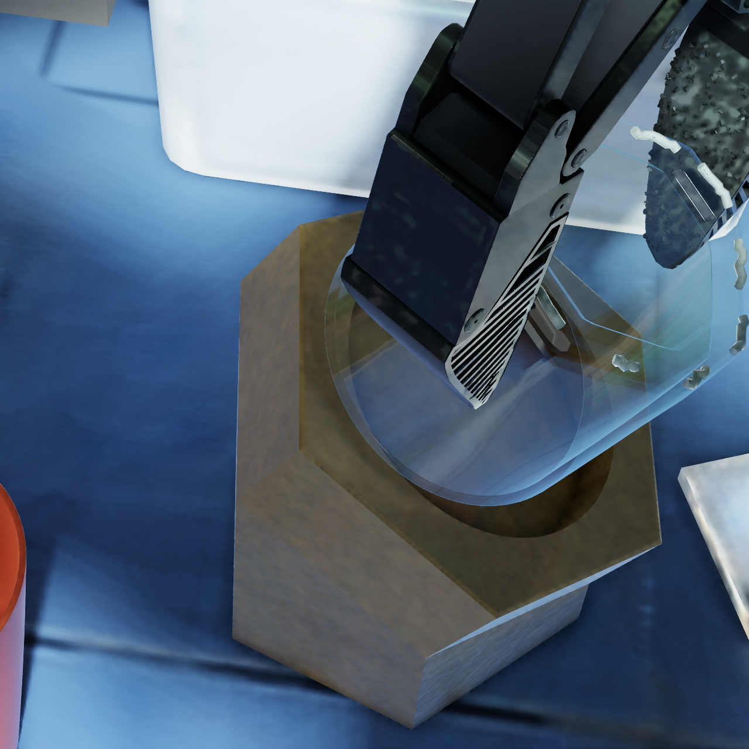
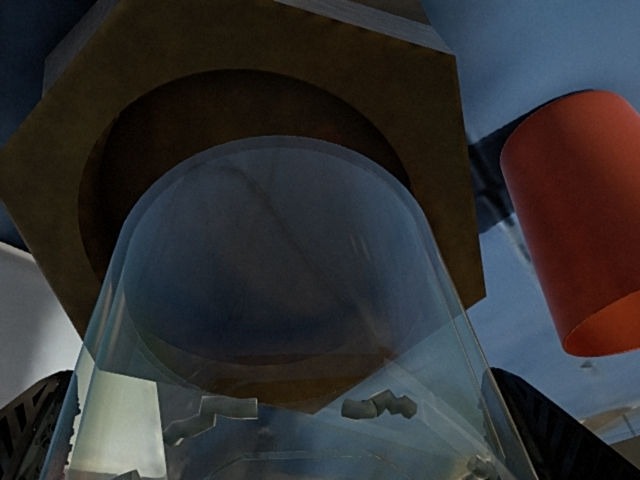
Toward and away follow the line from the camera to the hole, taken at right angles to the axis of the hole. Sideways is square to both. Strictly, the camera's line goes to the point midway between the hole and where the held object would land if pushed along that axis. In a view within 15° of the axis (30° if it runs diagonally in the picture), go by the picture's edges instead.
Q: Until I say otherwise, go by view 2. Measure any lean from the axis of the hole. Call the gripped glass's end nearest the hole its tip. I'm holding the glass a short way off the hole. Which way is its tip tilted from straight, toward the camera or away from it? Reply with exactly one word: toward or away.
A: away
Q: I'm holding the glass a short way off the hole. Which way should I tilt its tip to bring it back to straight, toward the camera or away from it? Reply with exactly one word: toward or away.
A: toward
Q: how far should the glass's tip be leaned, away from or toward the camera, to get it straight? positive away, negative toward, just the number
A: -2.8°
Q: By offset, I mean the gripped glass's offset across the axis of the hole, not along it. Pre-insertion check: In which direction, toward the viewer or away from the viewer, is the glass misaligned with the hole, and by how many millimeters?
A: Away from the viewer, 8.0 mm
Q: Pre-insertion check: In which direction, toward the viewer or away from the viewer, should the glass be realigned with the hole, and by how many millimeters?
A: Toward the viewer, 8.0 mm
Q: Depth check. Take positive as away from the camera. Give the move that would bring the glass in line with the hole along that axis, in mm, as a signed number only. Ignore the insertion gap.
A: -8.0
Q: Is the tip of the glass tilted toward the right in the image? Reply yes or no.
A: no
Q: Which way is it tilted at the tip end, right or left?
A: left
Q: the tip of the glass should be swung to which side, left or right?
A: right
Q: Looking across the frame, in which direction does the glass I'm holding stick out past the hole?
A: To the right.
